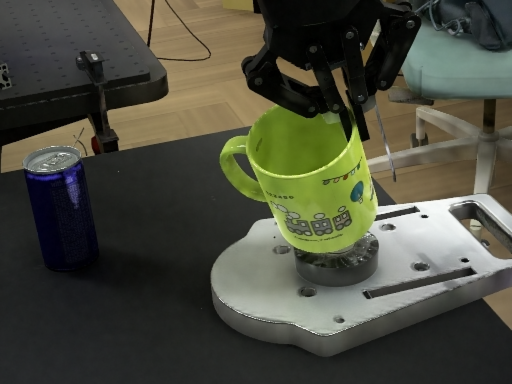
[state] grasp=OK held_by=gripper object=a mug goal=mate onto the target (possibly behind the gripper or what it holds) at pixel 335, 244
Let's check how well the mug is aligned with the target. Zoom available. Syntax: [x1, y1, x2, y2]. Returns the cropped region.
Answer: [160, 20, 450, 310]
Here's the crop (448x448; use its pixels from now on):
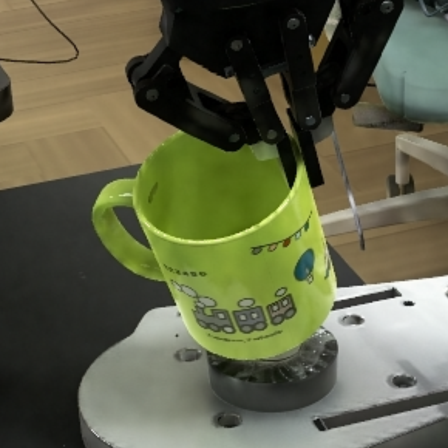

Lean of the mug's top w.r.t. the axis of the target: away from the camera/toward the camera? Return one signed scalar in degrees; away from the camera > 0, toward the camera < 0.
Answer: -21

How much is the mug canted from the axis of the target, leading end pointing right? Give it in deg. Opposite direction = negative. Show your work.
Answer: Leading end at [259, 297]
50 mm back along its center line: [237, 237]
If it were straight, that would be at [255, 214]
The difference has a component of 18.4 px left
At about 1.95 px/mm, that's 18.4 / 1.95 = 9.4 mm
Its top leans asin(9.4 / 50) = 11° that way, so its leading end points right
=> 11
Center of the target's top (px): [271, 346]
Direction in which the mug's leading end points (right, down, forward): [0.28, 0.63, 0.72]
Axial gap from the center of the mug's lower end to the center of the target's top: 29.6 mm
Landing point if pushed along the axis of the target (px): [261, 344]
